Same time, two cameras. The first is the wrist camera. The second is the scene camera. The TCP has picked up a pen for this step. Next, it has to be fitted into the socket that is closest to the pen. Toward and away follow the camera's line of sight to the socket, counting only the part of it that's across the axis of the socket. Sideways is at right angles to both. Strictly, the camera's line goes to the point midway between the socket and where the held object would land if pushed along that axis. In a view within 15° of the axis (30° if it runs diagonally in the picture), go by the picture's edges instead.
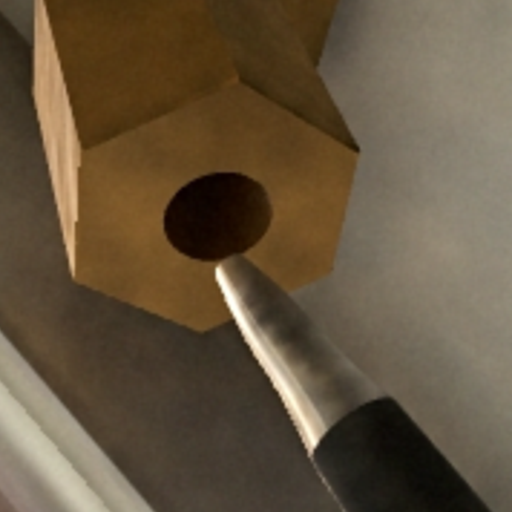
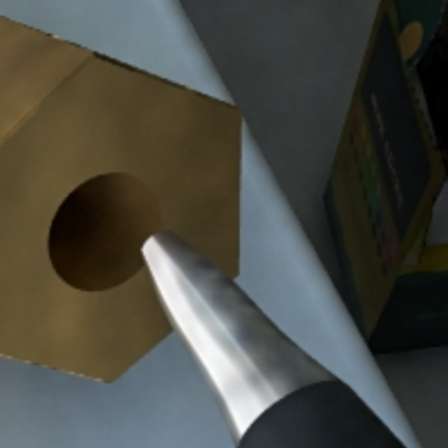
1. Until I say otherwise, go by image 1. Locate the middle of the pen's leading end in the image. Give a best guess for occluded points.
(228, 264)
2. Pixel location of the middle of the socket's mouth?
(218, 217)
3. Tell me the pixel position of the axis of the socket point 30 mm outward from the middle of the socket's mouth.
(288, 406)
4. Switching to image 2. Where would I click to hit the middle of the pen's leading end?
(157, 244)
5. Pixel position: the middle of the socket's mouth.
(104, 233)
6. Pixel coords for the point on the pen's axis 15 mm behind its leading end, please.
(239, 352)
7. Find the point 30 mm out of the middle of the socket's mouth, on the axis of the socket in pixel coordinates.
(266, 346)
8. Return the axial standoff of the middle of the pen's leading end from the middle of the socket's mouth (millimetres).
10.3
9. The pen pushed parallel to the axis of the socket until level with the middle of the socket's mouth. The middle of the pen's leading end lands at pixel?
(109, 213)
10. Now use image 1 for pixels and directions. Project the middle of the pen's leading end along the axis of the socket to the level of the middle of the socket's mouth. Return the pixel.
(207, 206)
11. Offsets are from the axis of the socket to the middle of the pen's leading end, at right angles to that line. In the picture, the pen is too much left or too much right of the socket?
Too much left
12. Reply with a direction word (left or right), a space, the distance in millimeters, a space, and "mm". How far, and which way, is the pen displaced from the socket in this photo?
left 0.7 mm
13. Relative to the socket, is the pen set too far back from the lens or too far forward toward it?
Too far forward toward the lens, 2.0 mm.
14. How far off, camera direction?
2.0 mm too close to the camera.
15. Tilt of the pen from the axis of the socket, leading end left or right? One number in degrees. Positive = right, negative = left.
-14.4
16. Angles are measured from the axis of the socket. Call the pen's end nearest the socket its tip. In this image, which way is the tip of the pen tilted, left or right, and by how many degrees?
Left, 14.4 degrees
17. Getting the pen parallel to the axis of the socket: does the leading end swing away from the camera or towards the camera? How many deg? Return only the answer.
16.2 degrees away
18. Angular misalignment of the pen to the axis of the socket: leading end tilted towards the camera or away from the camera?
Towards
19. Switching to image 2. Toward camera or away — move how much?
0.9 mm away from the camera.
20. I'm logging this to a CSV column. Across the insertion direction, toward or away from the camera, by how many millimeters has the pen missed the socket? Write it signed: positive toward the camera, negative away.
0.9
